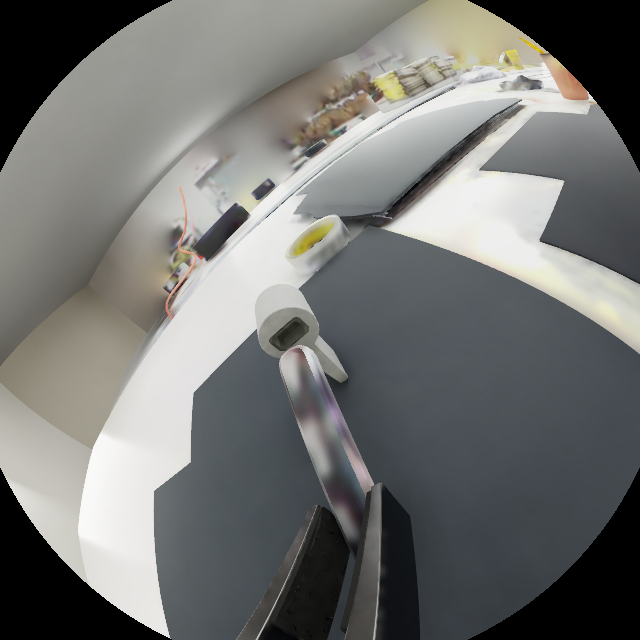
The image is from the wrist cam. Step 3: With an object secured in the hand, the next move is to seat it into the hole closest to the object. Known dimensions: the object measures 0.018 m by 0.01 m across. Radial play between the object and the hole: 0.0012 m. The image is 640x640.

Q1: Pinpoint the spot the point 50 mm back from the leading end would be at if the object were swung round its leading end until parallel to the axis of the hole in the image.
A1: [324, 436]
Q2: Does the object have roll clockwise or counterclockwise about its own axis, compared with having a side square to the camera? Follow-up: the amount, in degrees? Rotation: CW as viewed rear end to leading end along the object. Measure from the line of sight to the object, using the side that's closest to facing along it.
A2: Counterclockwise, 26°
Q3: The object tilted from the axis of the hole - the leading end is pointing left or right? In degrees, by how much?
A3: Left, 1°
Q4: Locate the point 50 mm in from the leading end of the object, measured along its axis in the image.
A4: [331, 447]
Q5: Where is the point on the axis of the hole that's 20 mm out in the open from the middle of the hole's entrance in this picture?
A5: [296, 355]
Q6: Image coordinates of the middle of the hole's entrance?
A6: [289, 335]
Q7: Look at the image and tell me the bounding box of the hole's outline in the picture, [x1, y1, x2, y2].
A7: [272, 319, 306, 348]
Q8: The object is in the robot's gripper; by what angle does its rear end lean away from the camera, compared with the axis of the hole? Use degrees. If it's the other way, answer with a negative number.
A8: 18
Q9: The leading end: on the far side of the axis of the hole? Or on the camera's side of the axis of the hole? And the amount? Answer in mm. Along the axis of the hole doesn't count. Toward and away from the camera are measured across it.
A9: Camera's side, 7.3 mm
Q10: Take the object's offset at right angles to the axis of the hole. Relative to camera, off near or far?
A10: Near
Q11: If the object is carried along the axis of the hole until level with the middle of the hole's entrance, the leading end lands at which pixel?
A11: [285, 325]
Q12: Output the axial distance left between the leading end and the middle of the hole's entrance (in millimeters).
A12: 24.3 mm
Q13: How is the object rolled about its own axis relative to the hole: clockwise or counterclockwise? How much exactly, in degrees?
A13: 0°
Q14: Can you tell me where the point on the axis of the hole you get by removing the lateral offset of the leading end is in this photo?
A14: [298, 361]
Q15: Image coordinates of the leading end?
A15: [293, 351]
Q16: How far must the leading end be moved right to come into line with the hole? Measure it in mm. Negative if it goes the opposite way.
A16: 0.7
